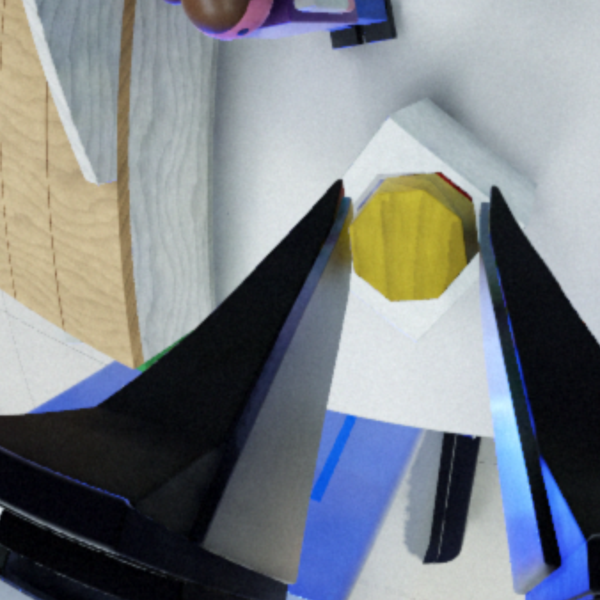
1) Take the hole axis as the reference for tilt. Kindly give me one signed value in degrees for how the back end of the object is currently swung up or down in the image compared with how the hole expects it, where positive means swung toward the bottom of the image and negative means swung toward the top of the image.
-12°
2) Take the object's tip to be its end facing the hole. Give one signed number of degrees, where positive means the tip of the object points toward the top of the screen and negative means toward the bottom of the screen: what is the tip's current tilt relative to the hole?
-12
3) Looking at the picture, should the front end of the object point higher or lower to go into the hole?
higher
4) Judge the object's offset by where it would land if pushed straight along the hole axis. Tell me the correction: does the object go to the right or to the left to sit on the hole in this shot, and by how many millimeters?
To the left, 10.1 millimeters
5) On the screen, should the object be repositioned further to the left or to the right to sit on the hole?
It should be repositioned further to the left.
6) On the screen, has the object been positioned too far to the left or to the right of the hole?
It has been positioned too far to the right.
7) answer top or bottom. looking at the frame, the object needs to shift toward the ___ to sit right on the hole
bottom
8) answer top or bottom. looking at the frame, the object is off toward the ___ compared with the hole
top
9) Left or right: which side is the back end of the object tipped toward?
Right
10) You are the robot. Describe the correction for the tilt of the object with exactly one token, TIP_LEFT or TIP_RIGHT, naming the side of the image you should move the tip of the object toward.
TIP_RIGHT
